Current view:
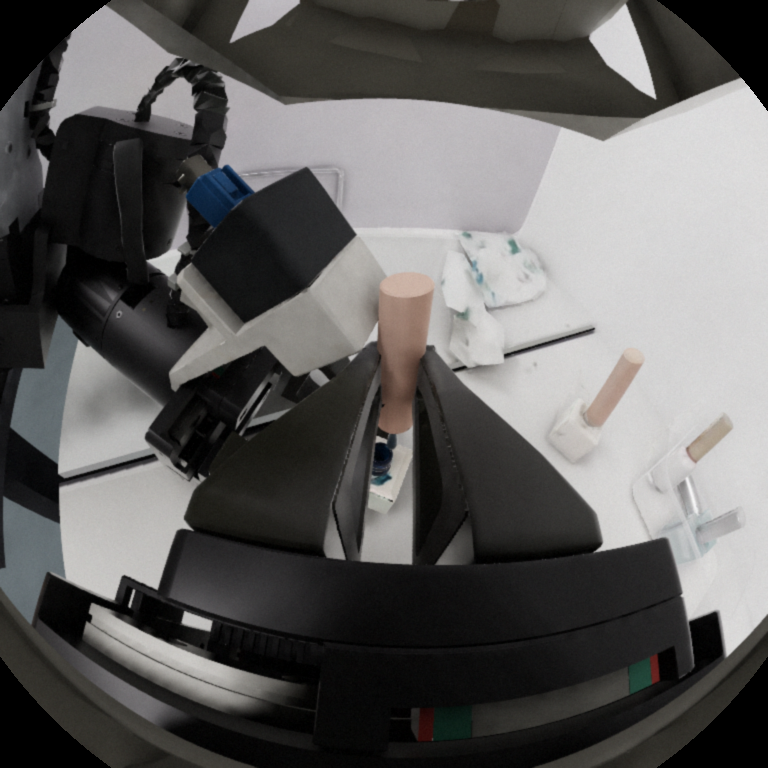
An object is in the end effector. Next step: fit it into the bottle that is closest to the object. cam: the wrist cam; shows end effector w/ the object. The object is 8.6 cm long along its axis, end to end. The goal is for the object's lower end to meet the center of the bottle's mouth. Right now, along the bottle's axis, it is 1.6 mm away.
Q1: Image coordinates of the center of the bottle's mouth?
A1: (380, 452)
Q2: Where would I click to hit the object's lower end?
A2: (391, 446)
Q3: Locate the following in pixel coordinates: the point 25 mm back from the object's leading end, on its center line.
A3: (394, 416)
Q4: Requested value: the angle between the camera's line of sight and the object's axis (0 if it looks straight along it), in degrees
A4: 27
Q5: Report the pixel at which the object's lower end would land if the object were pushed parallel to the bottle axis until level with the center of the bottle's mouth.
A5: (391, 448)
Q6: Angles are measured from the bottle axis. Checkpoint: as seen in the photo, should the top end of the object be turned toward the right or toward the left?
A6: right
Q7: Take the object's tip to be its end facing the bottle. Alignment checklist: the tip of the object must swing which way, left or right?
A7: left
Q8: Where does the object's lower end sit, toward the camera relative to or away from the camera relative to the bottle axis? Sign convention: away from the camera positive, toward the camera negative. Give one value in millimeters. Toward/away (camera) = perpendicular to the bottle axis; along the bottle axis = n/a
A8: +4.1
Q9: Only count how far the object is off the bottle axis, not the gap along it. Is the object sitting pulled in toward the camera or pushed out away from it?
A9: Pushed out away from the camera, 4.1 mm.
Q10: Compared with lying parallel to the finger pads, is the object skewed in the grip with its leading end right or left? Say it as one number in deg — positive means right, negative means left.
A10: 0
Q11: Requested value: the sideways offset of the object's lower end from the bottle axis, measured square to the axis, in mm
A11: 5.4
